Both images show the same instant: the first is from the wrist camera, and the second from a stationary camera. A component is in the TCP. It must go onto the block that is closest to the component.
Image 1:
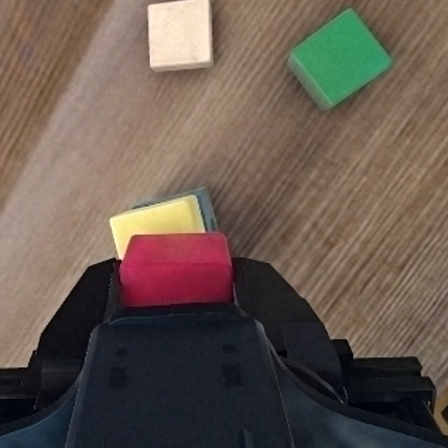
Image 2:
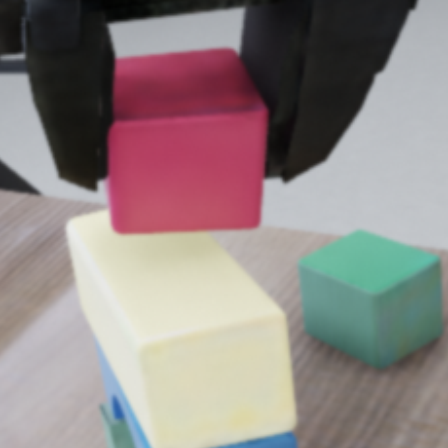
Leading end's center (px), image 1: (180, 275)
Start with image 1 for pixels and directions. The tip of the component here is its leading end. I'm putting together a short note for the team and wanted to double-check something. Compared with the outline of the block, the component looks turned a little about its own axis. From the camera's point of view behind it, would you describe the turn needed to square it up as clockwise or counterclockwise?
Counterclockwise
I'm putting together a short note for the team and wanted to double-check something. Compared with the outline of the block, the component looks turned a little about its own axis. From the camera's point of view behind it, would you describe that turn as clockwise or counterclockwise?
Clockwise
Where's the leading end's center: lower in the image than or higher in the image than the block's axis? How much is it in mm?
8 mm higher
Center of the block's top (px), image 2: (157, 256)
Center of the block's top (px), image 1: (167, 291)
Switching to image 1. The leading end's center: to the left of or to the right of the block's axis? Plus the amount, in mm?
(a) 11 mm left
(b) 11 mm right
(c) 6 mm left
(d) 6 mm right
d
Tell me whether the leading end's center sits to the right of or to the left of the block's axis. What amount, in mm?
6 mm right
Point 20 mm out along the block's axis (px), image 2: (145, 177)
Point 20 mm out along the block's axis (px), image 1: (158, 306)
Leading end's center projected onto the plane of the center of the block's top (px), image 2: (180, 236)
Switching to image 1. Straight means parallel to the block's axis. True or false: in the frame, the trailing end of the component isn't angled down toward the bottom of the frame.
False
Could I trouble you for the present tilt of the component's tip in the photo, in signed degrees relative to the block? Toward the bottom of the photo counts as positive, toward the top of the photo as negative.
-10°
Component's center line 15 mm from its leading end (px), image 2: (175, 139)
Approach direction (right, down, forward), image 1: [0.27, -0.06, 0.96]
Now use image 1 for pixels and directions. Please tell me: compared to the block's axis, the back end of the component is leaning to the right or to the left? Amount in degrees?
7° right
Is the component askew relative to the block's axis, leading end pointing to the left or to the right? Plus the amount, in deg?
7° left
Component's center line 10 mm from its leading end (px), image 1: (180, 288)
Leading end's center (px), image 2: (174, 194)
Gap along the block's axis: 11 mm
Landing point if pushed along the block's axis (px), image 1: (184, 268)
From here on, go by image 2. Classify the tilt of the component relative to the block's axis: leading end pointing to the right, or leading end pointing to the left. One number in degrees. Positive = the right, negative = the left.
-7
